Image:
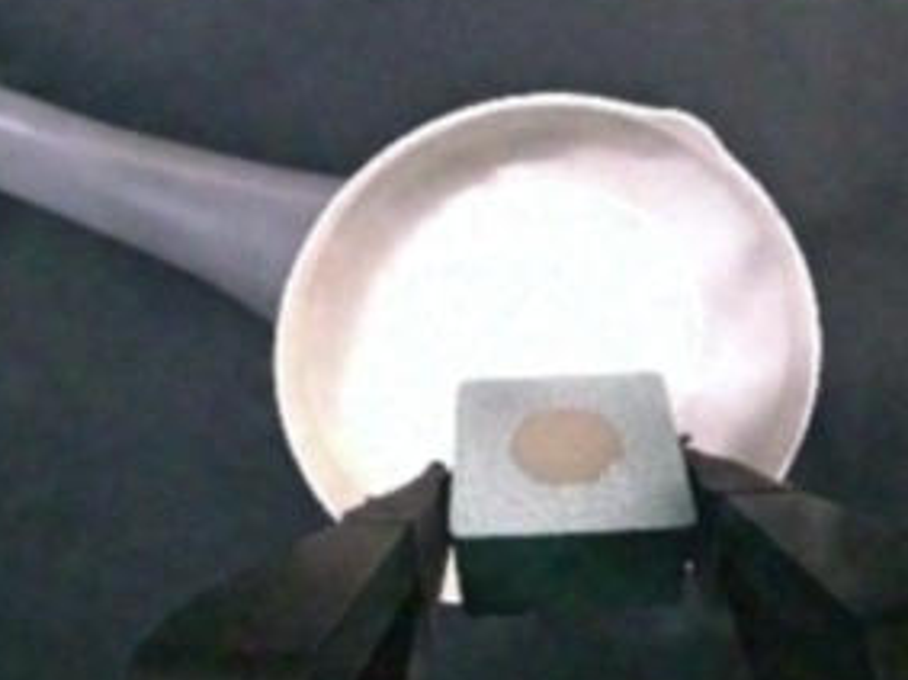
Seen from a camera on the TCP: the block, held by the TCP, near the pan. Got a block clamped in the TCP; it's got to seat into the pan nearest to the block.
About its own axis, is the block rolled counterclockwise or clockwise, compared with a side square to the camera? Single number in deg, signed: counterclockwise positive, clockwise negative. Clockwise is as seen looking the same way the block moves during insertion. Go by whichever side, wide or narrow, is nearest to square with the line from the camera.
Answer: -3
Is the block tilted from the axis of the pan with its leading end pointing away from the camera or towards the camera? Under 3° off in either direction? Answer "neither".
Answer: towards
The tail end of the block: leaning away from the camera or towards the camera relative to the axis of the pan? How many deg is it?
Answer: away, 18°
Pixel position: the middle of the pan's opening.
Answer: (556, 383)
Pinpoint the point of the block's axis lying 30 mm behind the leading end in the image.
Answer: (571, 542)
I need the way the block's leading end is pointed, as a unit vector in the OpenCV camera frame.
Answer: [-0.02, -0.64, 0.77]
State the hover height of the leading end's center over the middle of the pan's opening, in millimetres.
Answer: 18.4 mm
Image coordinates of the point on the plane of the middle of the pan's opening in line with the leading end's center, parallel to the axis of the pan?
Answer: (555, 382)
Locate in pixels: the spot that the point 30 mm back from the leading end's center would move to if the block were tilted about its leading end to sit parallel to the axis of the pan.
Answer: (571, 498)
